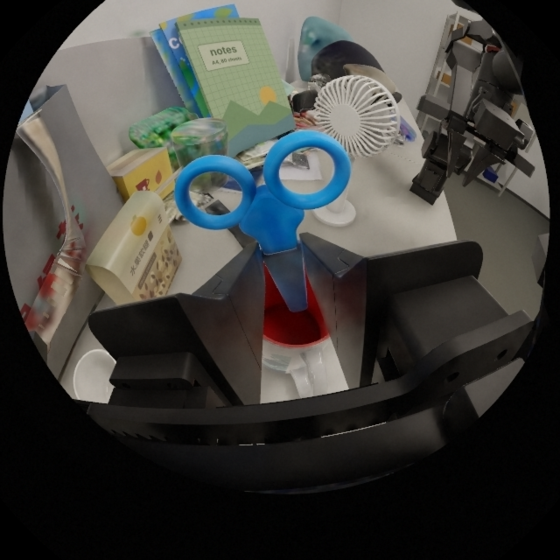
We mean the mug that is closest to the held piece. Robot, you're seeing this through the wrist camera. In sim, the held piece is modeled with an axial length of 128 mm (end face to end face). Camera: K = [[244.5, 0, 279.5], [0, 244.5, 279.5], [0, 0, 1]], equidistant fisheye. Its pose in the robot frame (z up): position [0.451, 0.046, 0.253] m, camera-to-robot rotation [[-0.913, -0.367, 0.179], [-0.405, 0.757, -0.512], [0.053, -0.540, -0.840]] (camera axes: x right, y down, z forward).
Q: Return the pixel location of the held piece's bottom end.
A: (298, 308)
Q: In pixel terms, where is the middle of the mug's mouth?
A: (294, 295)
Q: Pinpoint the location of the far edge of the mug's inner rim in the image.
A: (304, 256)
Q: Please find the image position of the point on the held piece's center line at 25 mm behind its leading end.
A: (294, 292)
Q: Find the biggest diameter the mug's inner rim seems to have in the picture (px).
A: 102 px
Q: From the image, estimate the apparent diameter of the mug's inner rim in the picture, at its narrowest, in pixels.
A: 89 px
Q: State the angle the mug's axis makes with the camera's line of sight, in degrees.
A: 30°
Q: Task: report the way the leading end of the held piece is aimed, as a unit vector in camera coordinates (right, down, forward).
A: [0.19, 0.50, 0.85]
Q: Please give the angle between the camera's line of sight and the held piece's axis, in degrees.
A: 24°
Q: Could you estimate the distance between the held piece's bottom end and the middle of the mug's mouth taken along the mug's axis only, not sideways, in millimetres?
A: 0.6 mm
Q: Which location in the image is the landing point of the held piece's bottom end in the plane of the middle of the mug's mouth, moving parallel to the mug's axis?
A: (298, 308)
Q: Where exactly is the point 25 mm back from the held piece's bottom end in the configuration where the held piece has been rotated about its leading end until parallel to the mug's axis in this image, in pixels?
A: (303, 290)
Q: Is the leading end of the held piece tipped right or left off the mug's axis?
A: right
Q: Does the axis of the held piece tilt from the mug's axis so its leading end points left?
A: no
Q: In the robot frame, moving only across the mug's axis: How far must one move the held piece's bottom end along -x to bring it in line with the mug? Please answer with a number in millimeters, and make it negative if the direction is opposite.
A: -6.9
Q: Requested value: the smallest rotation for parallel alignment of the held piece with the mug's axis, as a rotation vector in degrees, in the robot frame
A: [8, -12, 0]
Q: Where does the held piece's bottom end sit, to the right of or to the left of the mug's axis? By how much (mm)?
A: right, 5.2 mm
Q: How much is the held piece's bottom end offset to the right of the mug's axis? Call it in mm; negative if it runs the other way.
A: 5.2
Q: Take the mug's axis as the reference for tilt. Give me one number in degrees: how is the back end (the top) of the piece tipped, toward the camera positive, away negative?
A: +6°
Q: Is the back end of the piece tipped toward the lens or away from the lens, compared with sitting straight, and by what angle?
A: Toward the lens, 6°
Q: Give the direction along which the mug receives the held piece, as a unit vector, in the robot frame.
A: [0.00, 0.00, -1.00]
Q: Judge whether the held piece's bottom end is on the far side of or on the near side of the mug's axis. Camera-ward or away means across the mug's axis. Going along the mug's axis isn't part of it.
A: near side
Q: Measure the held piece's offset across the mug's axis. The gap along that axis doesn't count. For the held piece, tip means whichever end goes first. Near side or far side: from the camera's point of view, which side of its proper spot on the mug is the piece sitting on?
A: Near side
